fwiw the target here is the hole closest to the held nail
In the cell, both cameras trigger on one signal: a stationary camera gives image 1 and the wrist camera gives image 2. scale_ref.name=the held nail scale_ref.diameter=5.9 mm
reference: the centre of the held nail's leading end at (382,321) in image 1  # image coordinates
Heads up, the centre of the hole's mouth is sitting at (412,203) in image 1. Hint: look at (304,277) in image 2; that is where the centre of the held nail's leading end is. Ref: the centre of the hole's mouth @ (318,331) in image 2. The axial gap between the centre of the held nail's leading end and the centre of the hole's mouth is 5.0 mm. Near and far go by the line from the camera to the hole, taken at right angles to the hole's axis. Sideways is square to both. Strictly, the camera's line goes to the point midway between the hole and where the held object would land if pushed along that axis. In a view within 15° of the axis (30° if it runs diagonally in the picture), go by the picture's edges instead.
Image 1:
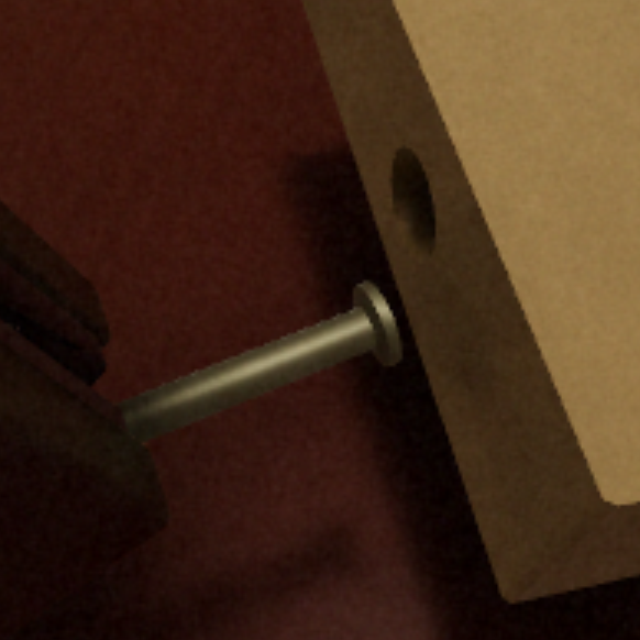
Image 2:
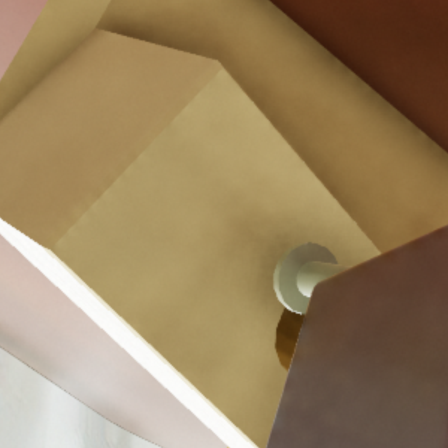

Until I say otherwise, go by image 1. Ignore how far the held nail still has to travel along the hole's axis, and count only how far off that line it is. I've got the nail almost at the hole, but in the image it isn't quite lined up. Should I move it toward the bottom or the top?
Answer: top
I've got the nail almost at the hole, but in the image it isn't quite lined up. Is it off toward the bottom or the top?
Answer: bottom
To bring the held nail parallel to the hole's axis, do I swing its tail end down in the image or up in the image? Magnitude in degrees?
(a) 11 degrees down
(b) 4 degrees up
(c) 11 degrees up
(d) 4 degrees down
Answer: c
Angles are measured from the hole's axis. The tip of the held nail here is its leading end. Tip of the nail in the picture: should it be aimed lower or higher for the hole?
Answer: lower
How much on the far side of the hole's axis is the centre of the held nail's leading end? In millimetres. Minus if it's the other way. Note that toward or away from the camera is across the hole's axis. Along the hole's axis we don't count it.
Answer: -2.5
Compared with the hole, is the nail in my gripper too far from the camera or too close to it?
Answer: It's too close to the camera.
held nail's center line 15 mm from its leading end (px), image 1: (193,397)
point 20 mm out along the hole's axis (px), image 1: (167,236)
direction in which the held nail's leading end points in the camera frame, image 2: [-0.54, 0.07, 0.84]
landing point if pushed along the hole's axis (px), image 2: (274,262)
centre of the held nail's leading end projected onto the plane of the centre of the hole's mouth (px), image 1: (444,311)
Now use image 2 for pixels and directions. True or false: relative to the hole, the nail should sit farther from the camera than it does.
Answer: True
